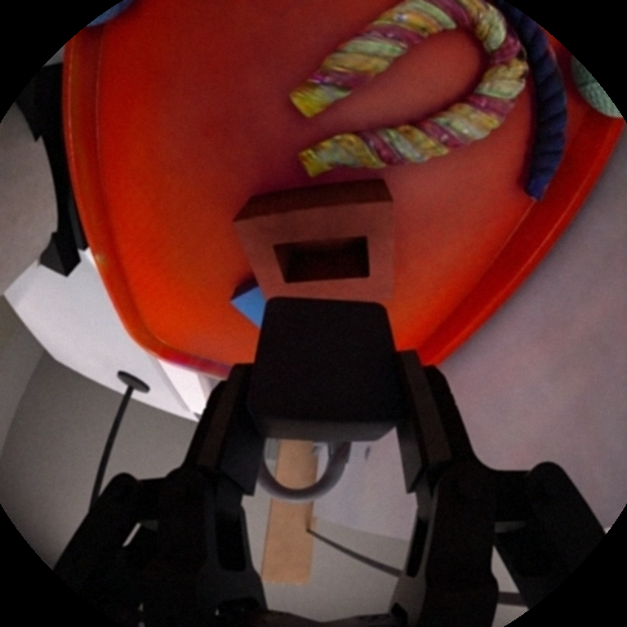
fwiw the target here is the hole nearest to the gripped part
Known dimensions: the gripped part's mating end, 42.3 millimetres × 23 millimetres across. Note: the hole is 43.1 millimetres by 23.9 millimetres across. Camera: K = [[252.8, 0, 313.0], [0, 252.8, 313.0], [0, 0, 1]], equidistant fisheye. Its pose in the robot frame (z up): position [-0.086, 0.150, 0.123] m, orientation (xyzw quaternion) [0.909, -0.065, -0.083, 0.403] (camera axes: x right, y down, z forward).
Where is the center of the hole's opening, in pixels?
(322, 261)
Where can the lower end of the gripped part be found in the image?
(324, 319)
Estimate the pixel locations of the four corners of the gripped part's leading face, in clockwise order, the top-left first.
(268, 294), (383, 301), (368, 339), (272, 334)
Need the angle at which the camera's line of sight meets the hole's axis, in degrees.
37
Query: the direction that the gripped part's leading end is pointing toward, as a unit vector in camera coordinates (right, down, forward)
[0.01, -0.74, 0.68]
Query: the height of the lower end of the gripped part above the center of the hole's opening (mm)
33.7
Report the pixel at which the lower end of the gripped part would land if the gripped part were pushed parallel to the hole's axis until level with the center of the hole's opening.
(329, 264)
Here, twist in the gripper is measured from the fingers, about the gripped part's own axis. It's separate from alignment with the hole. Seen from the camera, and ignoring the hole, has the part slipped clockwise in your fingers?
Yes
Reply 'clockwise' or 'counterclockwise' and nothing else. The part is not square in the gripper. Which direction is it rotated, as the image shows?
clockwise
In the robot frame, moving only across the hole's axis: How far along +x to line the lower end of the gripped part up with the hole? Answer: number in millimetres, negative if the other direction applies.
-2.7
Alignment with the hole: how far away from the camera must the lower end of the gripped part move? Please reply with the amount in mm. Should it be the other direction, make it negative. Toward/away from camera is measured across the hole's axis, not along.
-1.7
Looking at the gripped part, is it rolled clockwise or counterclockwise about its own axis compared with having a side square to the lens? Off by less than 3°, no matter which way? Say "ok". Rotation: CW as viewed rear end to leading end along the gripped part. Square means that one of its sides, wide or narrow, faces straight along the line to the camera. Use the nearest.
Clockwise
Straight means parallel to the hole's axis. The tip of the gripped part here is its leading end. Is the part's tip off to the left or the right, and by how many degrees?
The left, 5°
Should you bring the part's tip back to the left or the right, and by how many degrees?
The right, 5°
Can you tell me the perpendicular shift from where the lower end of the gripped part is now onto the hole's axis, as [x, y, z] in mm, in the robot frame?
[-2.7, 2.4, 0.0]
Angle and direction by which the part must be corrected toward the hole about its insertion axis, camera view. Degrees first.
15° counterclockwise
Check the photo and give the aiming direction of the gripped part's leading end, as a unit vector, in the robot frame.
[-0.09, 0.00, -1.00]
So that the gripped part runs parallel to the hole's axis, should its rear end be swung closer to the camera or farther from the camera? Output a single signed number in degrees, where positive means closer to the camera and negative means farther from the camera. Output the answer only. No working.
-1
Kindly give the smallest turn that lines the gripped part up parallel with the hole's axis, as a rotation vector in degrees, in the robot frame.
[0, -5, 0]
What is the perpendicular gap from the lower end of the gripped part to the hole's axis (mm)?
3.6
